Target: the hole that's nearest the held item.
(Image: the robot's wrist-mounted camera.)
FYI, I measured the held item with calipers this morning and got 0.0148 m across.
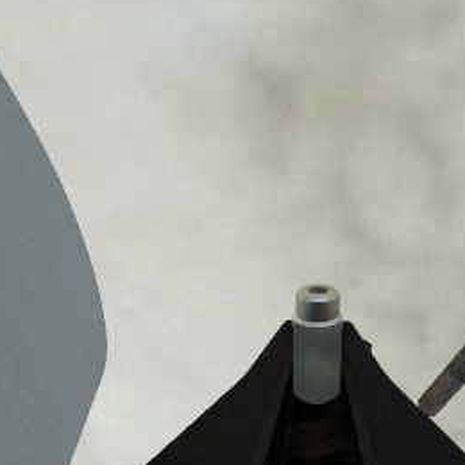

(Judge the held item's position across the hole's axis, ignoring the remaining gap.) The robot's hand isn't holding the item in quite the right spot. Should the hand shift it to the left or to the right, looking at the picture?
It should shift it to the left.
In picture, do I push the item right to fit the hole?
No
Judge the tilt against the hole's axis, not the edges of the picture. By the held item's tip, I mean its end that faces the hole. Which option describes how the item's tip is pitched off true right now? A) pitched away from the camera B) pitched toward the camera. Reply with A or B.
B
